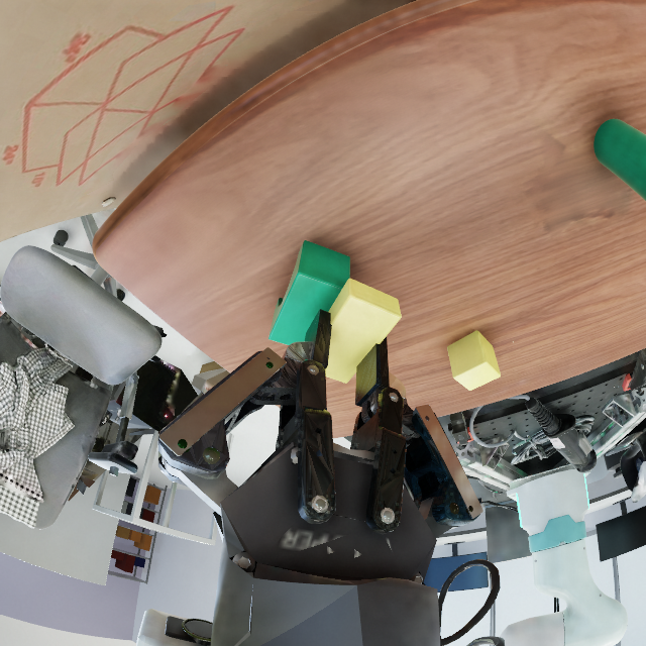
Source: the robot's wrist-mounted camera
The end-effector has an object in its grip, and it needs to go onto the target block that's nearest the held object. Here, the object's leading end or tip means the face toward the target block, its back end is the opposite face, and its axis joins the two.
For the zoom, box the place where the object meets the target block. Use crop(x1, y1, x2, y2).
crop(210, 210, 470, 470)
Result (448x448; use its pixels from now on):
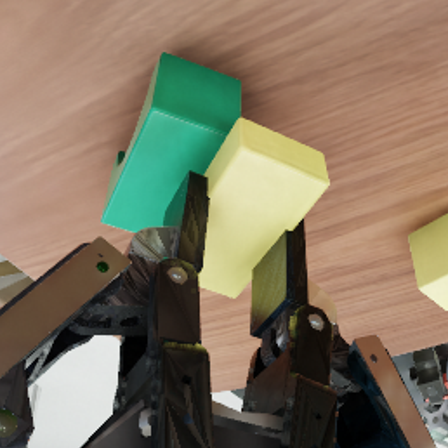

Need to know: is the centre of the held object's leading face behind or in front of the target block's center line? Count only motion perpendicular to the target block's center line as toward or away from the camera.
In front

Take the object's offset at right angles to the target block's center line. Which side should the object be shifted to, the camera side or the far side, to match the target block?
The far side, 1.5 mm.

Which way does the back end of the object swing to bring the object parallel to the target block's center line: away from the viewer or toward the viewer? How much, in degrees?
6° away

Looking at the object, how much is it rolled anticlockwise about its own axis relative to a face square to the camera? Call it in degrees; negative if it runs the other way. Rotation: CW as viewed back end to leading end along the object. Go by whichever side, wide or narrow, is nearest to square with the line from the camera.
-25

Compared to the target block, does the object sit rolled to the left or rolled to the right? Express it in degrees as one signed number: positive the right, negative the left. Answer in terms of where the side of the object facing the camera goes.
1

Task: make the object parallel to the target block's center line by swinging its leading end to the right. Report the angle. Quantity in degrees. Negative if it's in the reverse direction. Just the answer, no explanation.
-2

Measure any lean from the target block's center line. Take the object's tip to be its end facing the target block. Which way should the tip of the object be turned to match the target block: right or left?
Left
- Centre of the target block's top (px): (163, 185)
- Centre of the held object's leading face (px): (237, 200)
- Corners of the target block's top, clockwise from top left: (151, 107), (243, 139), (172, 245), (97, 222)
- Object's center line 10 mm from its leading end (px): (236, 222)
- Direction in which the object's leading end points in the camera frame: [0.09, -0.67, 0.74]
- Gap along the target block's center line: 5.4 mm
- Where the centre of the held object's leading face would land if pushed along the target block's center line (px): (237, 188)
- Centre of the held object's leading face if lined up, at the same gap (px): (161, 197)
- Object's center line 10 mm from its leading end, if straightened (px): (236, 224)
